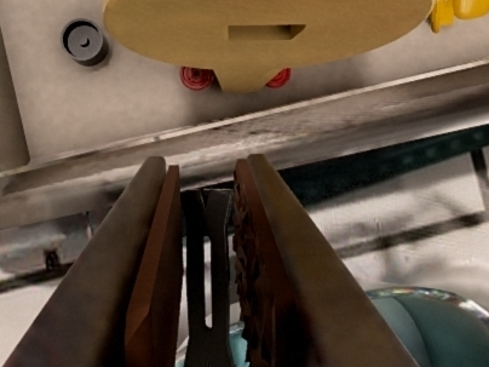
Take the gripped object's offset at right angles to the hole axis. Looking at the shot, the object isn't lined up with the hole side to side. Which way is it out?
Left
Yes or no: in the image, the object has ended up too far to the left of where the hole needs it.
Yes
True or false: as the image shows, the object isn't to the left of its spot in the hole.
False
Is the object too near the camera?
Yes
